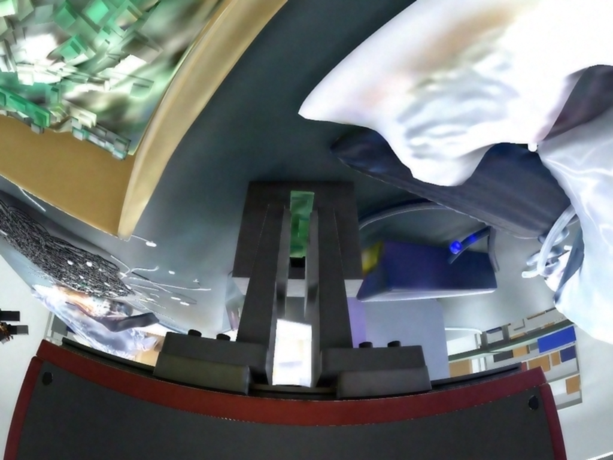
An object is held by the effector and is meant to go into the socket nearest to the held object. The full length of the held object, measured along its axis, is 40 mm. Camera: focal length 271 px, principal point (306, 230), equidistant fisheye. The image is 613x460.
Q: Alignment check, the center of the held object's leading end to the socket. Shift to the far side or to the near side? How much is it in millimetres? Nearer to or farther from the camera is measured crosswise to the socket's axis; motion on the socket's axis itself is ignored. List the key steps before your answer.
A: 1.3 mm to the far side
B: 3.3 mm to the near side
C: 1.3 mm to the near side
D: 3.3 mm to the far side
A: Leading end at (297, 256), socket at (299, 263)
Gap along the axis ≈ 14.3 mm
Pushed straight in, it lands at (298, 268)
Its miss has a component of 5.6 px to the near side
Scale that way ≈ 1.68 px/mm
Offset = 5.6 / 1.68 = 3.3 mm
Answer: D
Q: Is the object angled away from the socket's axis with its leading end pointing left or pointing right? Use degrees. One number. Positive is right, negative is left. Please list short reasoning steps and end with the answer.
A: Leading end at (297, 256)
30 mm back along its center line: (300, 212)
If it were straight, that would be at (294, 221)
The difference has a component of 7.6 px right
At about 2.52 px/mm, that's 7.6 / 2.52 = 3.0 mm
Its rear end leans asin(3.0 / 30) = 6° that way, so its leading end points left
Answer: -6
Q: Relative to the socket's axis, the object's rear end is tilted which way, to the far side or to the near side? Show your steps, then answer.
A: If it were straight, the object would be seen about 27° from end-on
It's seen about 36° from end-on
Its rear end leans 36 - 27 = 9° to the far side, so its leading end points to the near side
Answer: Far side
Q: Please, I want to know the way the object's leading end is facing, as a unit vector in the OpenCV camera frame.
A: [-0.07, 0.66, 0.75]
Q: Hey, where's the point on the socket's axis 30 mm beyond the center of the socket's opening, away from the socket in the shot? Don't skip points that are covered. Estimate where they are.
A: (296, 233)
